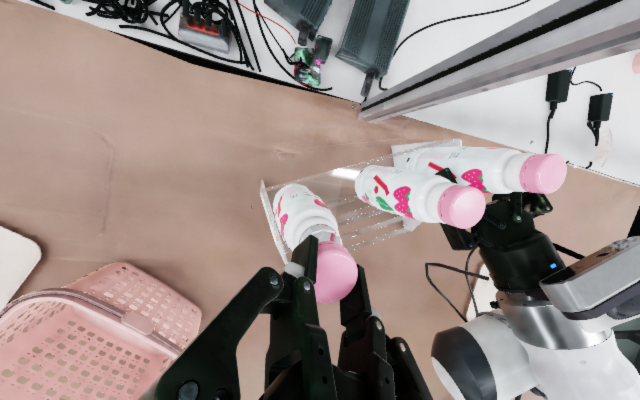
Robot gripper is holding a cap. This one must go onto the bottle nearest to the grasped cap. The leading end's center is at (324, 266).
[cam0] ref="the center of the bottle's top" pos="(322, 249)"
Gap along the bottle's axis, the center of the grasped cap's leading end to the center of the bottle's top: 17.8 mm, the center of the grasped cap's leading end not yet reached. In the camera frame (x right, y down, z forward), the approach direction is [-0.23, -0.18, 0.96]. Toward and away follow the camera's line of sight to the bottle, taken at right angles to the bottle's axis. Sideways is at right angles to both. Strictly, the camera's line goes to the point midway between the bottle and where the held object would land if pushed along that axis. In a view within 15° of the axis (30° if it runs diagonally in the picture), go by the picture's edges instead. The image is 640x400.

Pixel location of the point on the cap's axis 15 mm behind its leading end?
(330, 277)

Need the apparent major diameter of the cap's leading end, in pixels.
55 px

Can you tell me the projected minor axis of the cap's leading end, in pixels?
48 px

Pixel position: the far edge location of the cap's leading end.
(336, 286)

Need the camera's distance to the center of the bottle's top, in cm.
18.5 cm

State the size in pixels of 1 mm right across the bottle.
1.3

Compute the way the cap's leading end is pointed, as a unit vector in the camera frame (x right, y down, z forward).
[-0.23, -0.22, 0.95]

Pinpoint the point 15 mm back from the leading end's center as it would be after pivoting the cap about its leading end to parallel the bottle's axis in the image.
(330, 277)

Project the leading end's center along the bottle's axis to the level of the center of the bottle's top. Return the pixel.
(319, 256)

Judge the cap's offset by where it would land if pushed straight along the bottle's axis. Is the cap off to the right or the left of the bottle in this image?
The left

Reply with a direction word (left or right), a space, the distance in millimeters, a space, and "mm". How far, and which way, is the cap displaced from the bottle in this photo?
left 5 mm

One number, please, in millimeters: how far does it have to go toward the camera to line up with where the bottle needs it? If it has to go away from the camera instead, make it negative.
+3 mm

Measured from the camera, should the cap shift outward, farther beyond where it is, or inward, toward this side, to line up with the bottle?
Inward

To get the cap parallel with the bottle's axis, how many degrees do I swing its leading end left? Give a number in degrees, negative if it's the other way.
1

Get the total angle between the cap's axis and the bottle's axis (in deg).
2°
